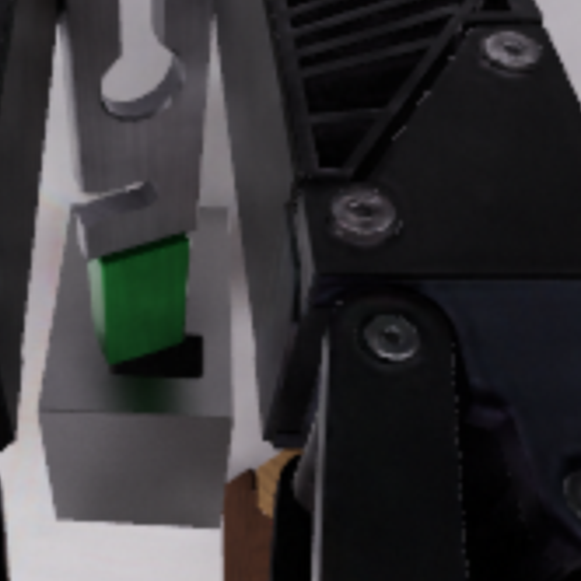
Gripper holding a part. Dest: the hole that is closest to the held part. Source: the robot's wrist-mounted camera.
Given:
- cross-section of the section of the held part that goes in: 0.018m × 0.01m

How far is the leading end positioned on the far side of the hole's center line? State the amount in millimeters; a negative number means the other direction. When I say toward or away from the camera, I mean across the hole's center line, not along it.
+1.7
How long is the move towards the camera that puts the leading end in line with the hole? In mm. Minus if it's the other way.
+1.7
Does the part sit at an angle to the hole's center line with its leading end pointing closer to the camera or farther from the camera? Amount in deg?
Farther, 7°
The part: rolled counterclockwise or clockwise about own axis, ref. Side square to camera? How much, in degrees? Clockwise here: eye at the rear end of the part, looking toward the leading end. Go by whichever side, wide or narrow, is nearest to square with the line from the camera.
Counterclockwise, 20°
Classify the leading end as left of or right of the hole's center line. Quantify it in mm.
Left, 4.0 mm
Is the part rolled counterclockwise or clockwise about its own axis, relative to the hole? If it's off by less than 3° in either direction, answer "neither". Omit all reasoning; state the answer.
Counterclockwise
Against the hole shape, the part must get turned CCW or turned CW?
CW
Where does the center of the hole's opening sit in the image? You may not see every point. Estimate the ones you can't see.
(157, 354)
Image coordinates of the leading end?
(138, 337)
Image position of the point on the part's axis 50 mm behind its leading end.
(137, 177)
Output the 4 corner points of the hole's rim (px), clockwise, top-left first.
(113, 331), (204, 334), (203, 379), (108, 375)
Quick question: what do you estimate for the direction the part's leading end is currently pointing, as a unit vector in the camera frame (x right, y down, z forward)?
[0.04, 0.57, 0.82]
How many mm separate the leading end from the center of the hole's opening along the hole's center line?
3.8 mm
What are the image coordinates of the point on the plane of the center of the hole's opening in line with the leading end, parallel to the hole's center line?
(139, 348)
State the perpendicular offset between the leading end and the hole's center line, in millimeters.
4.3 mm
